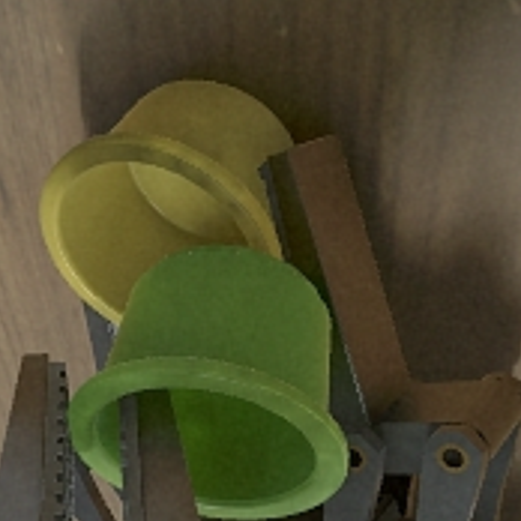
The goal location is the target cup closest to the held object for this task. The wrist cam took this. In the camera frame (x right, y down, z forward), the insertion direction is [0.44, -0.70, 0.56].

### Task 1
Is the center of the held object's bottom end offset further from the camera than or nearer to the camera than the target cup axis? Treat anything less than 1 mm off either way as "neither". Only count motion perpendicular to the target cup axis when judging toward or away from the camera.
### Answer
nearer
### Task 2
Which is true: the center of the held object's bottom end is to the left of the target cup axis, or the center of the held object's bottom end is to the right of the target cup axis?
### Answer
right
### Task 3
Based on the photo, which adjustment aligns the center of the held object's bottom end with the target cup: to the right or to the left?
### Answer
left
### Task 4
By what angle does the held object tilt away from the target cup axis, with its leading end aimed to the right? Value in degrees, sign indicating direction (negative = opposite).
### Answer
-14
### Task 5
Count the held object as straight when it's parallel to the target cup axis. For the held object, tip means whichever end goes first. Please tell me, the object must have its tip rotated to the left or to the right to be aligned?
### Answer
To the right.
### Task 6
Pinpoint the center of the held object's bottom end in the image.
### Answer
[229, 307]
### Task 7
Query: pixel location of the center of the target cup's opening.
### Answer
[152, 255]
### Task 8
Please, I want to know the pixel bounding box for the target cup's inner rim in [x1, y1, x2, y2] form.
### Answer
[57, 163, 255, 334]
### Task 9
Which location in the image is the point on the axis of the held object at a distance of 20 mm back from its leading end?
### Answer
[214, 389]
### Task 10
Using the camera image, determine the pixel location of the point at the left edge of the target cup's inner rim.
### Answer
[59, 200]
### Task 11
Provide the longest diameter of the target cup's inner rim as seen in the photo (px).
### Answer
216
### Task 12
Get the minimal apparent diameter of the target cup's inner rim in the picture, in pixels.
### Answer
147
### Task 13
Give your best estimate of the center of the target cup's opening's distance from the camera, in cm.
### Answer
19.3 cm
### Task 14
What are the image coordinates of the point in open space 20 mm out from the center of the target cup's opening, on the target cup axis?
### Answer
[111, 318]
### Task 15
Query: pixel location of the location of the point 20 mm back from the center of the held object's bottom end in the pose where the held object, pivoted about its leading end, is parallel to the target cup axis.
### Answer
[191, 377]
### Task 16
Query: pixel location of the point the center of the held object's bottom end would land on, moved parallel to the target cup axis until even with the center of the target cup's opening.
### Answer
[242, 284]
